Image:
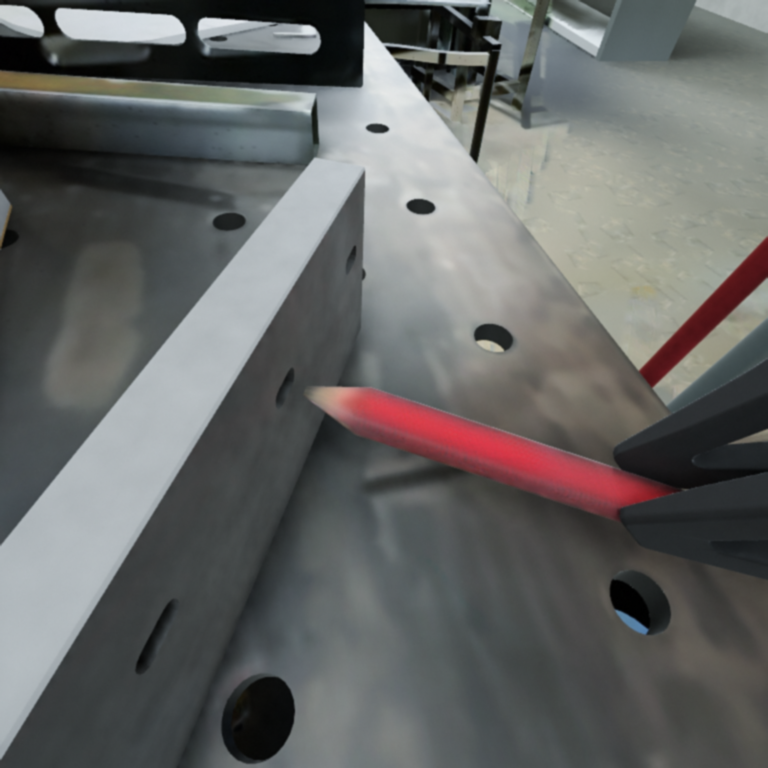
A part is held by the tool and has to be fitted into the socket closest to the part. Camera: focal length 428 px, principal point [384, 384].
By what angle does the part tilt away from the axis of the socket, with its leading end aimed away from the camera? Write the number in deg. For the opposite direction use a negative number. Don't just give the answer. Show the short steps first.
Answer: If it were straight, the part would be seen about 74° from end-on
It's seen about 79° from end-on
Its tail end leans 79 - 74 = 5° away from the camera, so its leading end points toward the camera
So: -5

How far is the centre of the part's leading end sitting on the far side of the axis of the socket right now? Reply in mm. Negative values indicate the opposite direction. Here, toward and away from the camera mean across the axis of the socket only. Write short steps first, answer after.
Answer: Leading end at [305, 391], socket at [285, 388]
Gap along the axis ≈ 3.0 mm
Pushed straight in, it lands at [293, 388]
Its miss has a component of 7.8 px away from the camera
Scale that way ≈ 1.33 px/mm
Offset = 7.8 / 1.33 = 5.9 mm
So: 5.9

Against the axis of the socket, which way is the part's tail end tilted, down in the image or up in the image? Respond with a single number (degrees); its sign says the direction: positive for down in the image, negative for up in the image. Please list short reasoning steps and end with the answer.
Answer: Leading end at [305, 391]
50 mm back along its center line: [500, 455]
If it were straight, that would be at [509, 441]
The difference has a component of 15.8 px down in the image
At about 4.23 px/mm, that's 15.8 / 4.23 = 3.7 mm
Its tail end leans asin(3.7 / 50) = 4° that way, so its leading end points up in the image
So: 4
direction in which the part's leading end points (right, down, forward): [-0.95, -0.31, 0.02]
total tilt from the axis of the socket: 7 degrees
